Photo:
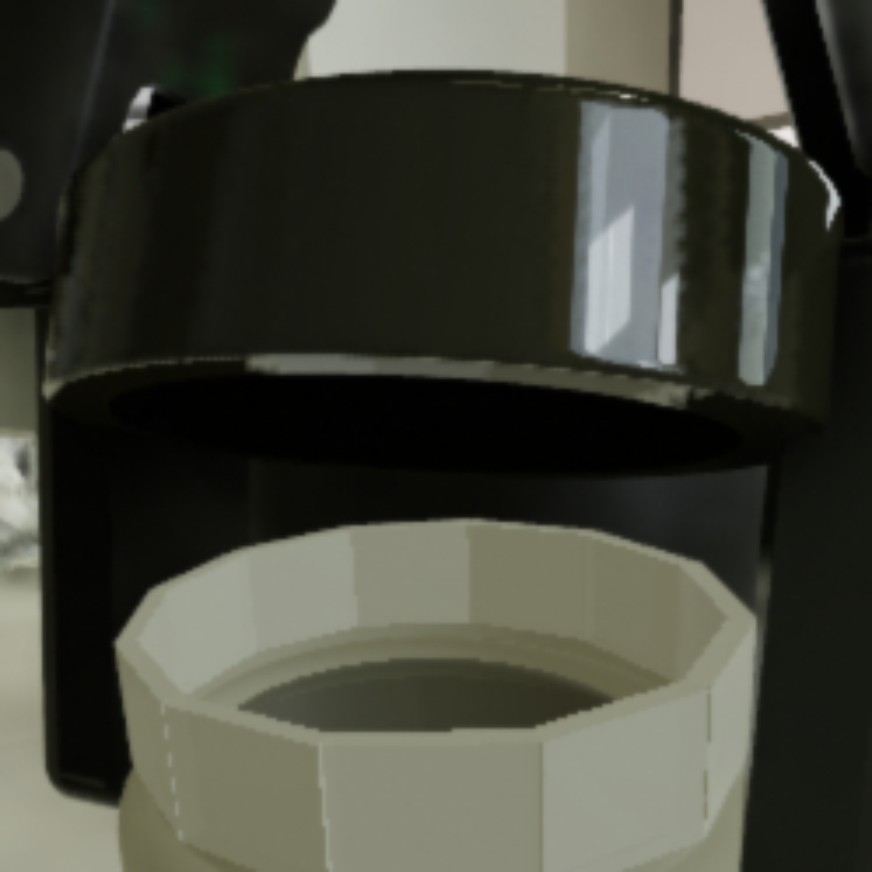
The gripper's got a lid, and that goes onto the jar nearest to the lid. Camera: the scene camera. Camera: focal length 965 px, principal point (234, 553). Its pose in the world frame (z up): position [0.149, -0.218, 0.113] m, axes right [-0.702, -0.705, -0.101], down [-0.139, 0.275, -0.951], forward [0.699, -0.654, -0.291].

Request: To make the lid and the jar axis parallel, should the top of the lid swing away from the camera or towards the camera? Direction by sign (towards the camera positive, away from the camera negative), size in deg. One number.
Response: 19
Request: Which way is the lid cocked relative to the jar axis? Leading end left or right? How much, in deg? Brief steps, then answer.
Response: Leading end at (407, 436)
10 mm back along its center line: (420, 276)
If it were straight, that would be at (399, 269)
The difference has a component of 21.5 px right
At about 16.86 px/mm, that's 21.5 / 16.86 = 1.3 mm
Its top leans asin(1.3 / 10) = 7° that way, so its leading end points left
Final answer: 7° left
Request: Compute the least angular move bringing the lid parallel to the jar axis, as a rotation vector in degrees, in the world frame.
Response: [-20, -5, 0]
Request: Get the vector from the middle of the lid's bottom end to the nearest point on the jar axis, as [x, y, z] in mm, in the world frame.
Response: [-0.3, 0.6, 0.0]
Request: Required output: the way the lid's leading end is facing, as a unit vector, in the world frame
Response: [-0.09, 0.34, -0.94]
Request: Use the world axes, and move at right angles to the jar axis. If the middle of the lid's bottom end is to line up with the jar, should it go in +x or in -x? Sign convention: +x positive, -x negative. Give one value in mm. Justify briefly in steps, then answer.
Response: Move right ≈ -0.1 mm, along [-0.81, -0.59, 0.00]
Move away from the camera ≈ -0.6 mm, along [0.59, -0.81, 0.00]
x: -0.1 × -0.81 + -0.6 × 0.59 = -0.3 mm
Final answer: -0.3
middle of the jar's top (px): (414, 602)
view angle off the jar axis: 69°
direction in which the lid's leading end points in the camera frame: [-0.08, 1.00, -0.01]
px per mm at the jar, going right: 15.7
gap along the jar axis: 10.7 mm
